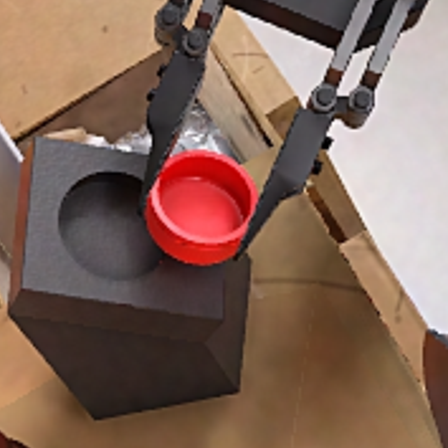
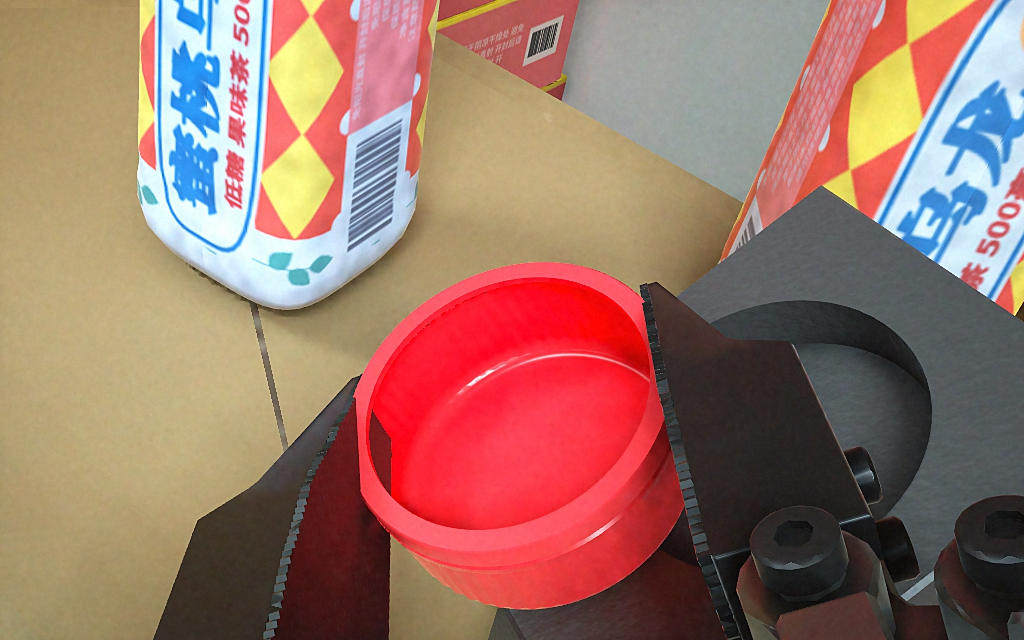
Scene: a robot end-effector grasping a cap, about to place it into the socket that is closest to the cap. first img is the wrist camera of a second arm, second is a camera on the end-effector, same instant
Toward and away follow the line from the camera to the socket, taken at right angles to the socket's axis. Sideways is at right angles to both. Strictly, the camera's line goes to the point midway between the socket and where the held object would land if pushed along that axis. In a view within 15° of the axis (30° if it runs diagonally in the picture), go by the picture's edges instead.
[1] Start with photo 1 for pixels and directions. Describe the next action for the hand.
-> Swing the cap's back end 5.3 degrees right and 8.3 degrees down in the image, pivoting on its leading end. Move the cap 26.4 mm left and 3.4 mm up in the image. Then guide it straight in.
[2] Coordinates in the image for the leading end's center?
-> (196, 220)
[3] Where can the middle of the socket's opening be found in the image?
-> (115, 225)
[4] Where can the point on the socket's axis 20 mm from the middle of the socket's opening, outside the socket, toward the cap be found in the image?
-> (127, 205)
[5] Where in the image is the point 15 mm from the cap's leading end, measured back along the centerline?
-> (203, 199)
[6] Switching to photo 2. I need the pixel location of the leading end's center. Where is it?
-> (547, 470)
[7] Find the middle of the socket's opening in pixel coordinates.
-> (763, 426)
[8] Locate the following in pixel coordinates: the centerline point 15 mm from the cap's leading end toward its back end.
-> (510, 406)
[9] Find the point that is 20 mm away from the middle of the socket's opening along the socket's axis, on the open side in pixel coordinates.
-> (713, 339)
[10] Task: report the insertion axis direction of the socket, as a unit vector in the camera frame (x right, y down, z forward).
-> [0.46, 0.61, 0.65]
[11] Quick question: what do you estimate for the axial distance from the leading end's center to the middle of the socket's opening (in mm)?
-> 18.5 mm
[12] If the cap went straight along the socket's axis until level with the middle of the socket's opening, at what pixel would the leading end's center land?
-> (606, 540)
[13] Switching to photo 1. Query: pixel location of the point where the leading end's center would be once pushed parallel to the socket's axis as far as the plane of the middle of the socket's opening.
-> (183, 238)
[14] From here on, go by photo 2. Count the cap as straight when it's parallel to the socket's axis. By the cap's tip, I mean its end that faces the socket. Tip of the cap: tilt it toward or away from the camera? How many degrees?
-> Toward, 7.4°
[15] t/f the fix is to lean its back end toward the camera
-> false
